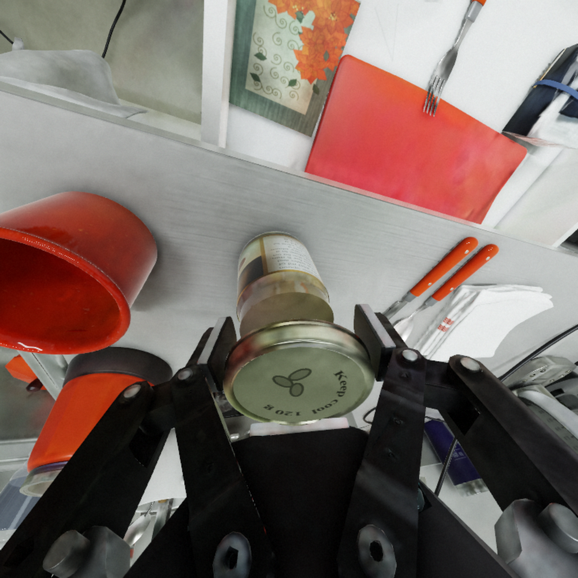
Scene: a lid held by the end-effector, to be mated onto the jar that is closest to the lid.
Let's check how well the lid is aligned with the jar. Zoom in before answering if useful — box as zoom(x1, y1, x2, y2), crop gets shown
zoom(140, 180, 420, 460)
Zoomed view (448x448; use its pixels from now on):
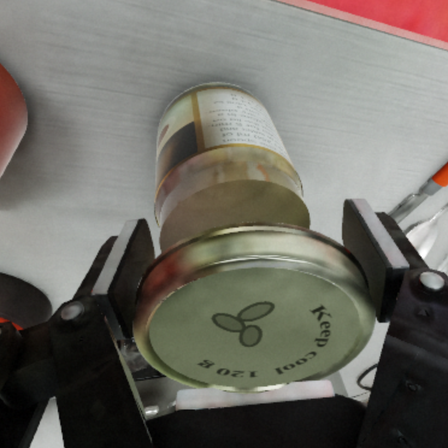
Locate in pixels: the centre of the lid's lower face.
(252, 306)
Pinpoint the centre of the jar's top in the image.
(237, 238)
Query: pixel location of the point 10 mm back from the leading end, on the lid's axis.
(254, 335)
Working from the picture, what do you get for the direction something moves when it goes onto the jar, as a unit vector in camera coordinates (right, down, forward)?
[-0.16, -0.62, 0.77]
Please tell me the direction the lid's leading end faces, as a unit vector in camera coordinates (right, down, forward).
[-0.03, -0.55, 0.83]
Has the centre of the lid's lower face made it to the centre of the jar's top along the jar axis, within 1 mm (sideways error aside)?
no
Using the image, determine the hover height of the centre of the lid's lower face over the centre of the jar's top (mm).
39.3
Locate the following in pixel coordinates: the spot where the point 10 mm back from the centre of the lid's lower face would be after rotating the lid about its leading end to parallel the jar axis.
(258, 336)
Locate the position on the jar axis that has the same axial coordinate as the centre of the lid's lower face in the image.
(254, 323)
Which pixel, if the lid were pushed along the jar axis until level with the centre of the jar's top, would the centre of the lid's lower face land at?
(234, 220)
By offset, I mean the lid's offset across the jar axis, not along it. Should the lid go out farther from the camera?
Yes
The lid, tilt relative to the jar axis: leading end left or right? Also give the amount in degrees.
7 degrees right
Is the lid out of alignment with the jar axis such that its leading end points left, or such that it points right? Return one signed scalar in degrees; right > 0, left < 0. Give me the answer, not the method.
+7
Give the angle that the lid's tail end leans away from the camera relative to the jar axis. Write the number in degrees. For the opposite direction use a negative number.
-6
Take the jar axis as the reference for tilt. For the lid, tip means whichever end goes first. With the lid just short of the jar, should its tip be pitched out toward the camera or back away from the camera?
Out toward the camera
